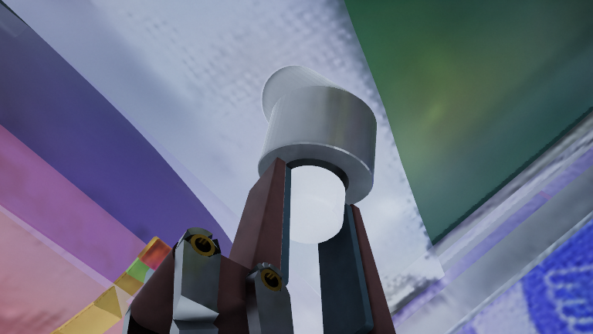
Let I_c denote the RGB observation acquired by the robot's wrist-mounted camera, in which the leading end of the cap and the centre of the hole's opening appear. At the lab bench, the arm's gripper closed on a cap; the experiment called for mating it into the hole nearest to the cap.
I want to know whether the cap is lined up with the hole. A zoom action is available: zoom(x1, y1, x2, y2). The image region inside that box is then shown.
zoom(240, 120, 380, 260)
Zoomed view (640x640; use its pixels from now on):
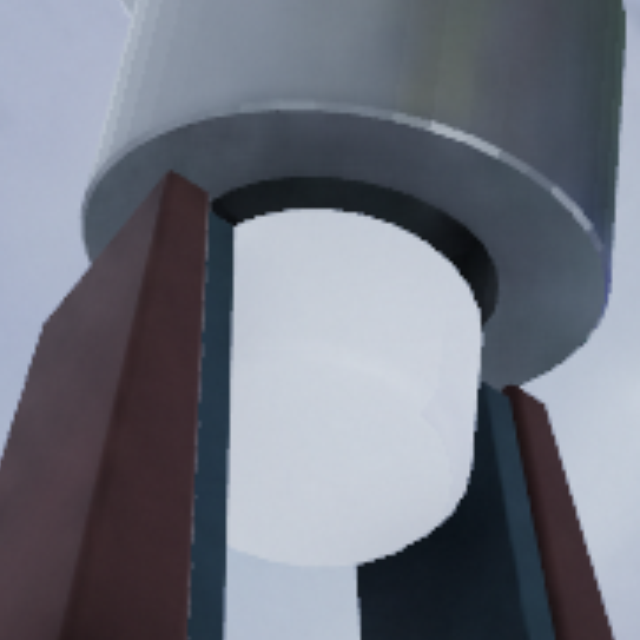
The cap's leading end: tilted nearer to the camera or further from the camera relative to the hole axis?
Further
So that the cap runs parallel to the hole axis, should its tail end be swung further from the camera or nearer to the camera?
Further
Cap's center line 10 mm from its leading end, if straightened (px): (311, 422)
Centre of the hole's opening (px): (339, 274)
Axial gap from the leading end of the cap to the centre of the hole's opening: 7.7 mm
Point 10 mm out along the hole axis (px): (325, 365)
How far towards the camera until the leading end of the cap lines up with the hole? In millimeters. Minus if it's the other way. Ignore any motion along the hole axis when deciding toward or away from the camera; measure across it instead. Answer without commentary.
-3.0
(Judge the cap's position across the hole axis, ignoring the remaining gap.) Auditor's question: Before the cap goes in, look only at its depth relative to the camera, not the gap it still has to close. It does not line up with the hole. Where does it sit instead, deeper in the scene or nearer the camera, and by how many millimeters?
Nearer the camera, 3.0 mm
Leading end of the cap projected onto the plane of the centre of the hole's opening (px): (338, 257)
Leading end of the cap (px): (327, 326)
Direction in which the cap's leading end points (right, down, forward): [0.14, -0.64, 0.75]
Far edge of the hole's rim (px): (326, 356)
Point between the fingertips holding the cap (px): (296, 382)
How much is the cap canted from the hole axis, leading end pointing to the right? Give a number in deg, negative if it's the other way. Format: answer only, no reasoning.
-0.3
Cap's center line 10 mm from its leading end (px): (314, 405)
